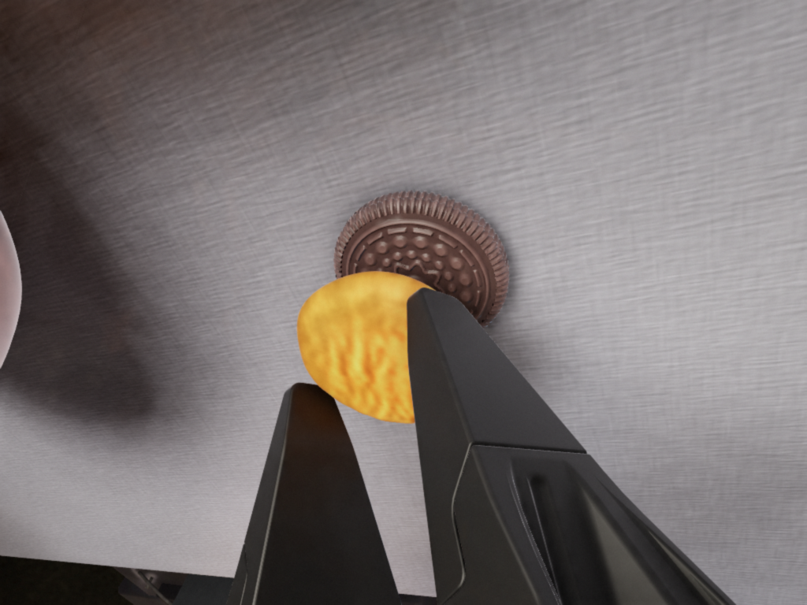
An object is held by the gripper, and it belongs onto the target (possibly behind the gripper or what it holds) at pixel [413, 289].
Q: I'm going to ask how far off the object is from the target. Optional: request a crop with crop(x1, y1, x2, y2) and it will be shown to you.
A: crop(230, 150, 510, 430)
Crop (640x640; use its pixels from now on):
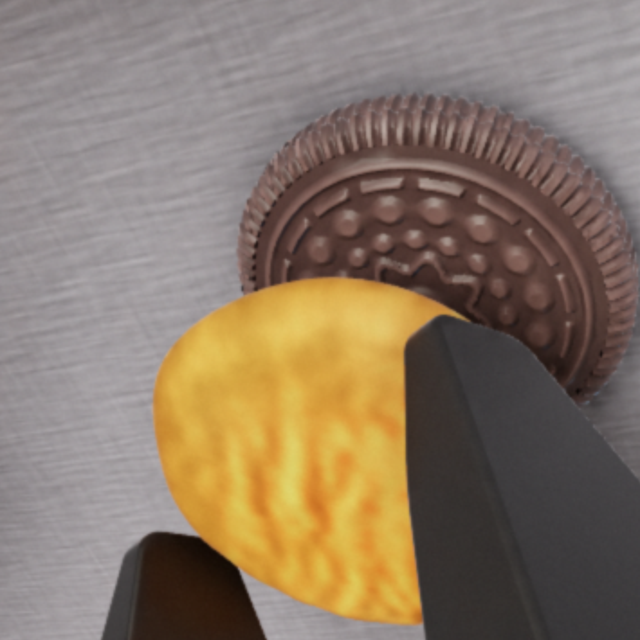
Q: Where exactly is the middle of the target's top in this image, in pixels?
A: (418, 320)
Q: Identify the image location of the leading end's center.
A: (372, 448)
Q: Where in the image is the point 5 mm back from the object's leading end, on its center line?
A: (358, 483)
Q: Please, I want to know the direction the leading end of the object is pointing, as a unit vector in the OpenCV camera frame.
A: [0.26, -0.62, 0.74]
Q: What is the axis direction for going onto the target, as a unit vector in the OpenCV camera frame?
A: [0.23, -0.63, 0.74]
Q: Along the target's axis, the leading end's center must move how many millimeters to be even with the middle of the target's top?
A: 15.1 mm
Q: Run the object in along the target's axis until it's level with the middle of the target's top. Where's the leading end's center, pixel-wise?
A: (407, 353)
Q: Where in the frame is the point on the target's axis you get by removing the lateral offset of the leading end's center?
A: (384, 413)
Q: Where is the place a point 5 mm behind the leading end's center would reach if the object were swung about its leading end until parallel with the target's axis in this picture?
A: (360, 483)
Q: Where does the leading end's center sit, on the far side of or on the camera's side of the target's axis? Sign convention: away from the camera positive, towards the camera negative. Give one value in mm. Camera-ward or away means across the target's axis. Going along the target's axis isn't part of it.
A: +5.1
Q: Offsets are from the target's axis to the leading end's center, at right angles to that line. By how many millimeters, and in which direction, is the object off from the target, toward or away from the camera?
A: 5.1 mm away from the camera
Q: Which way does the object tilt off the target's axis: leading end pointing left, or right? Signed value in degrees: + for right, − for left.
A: +1
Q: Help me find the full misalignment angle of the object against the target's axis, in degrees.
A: 1
